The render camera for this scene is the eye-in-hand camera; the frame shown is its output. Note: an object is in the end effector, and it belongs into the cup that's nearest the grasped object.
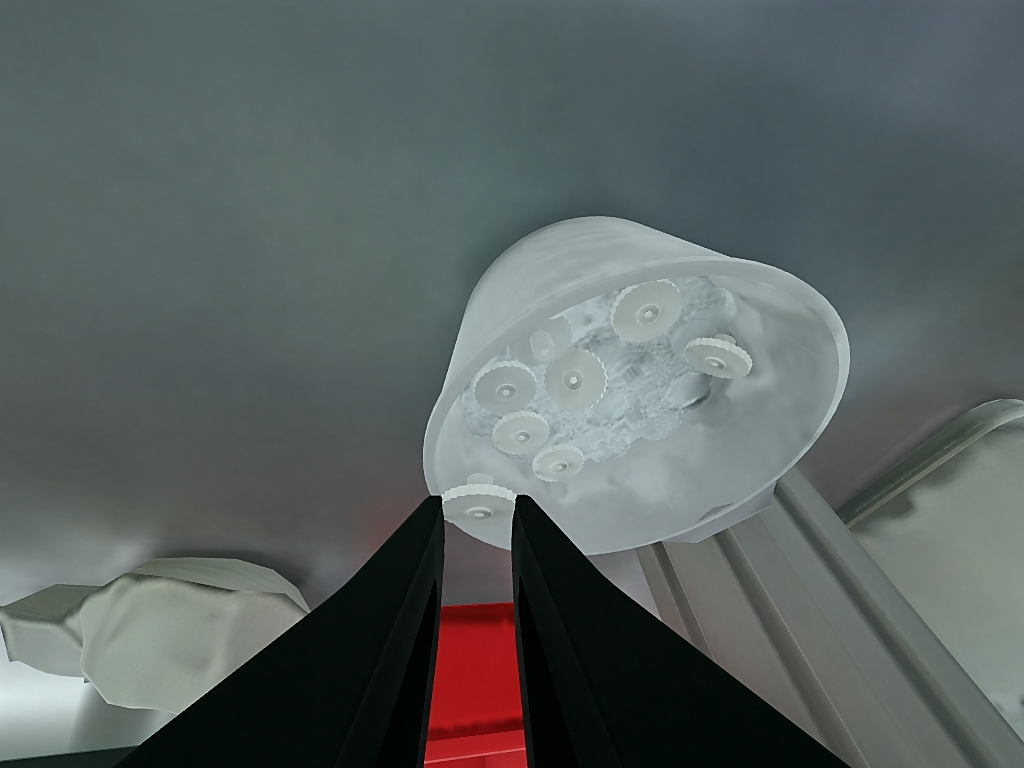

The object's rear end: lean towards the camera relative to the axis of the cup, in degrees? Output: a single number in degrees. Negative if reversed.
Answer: -7
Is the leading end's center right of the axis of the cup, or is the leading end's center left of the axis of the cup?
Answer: Left
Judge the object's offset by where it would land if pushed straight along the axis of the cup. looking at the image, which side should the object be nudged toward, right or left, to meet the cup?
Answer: right
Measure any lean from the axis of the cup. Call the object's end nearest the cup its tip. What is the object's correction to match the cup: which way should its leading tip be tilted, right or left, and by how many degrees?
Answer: Left, 8 degrees
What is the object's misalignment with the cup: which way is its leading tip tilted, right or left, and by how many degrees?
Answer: Right, 8 degrees
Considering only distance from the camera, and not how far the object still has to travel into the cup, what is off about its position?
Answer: It is too close to the camera
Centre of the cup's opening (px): (633, 457)
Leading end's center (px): (480, 479)
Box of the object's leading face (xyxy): [467, 473, 492, 484]
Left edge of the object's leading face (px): (467, 480)
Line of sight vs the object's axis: 63°
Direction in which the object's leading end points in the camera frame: [-0.03, -0.76, 0.65]
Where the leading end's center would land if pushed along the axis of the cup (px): (478, 465)
